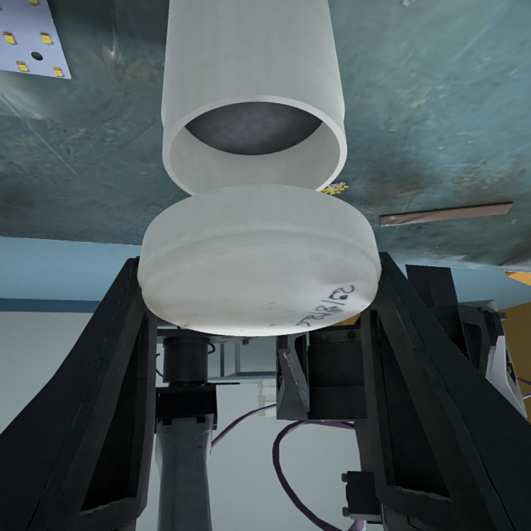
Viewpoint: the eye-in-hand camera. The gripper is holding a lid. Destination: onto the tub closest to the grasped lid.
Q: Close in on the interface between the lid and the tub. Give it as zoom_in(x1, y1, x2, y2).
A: zoom_in(40, 20, 360, 340)
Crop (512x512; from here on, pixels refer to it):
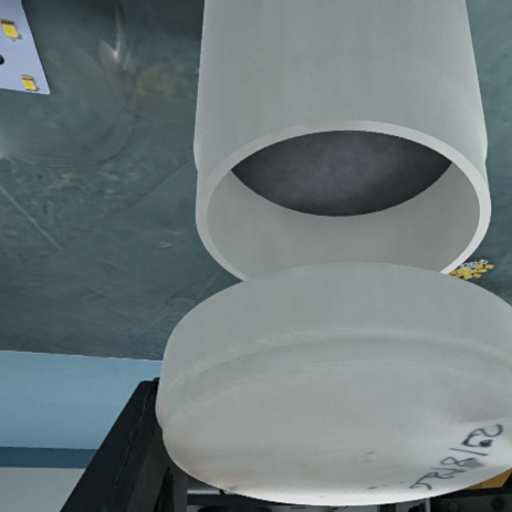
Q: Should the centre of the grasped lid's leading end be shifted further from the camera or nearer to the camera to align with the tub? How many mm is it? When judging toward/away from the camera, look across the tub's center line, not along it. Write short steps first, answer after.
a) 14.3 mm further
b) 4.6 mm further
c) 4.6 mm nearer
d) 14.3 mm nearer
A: Leading end at (350, 373), tub at (344, 232)
Gap along the axis ≈ 26.2 mm
Pushed straight on, it lands at (345, 246)
Its miss has a component of 14.3 px further from the camera
Scale that way ≈ 3.13 px/mm
Offset = 14.3 / 3.13 = 4.6 mm
So: c
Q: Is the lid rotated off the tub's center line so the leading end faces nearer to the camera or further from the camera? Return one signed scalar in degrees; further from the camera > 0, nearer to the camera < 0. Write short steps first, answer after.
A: Leading end at (350, 373)
10 mm back along its center line: (352, 425)
If it were straight, that would be at (353, 427)
The difference has a component of 1.9 px nearer to the camera
At about 1.7 px/mm, that's 1.9 / 1.7 = 1.1 mm
Its back end leans asin(1.1 / 10) = 6° that way, so its leading end points further from the camera
So: 6
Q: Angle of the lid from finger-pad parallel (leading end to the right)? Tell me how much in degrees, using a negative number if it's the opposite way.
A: 0
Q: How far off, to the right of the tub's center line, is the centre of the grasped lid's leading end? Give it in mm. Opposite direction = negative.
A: 0.1
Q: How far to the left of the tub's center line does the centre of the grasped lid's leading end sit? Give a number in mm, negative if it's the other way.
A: -0.1
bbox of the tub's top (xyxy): [196, 119, 489, 302]
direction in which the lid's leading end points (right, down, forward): [-0.03, -0.89, 0.45]
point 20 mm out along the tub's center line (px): (348, 330)
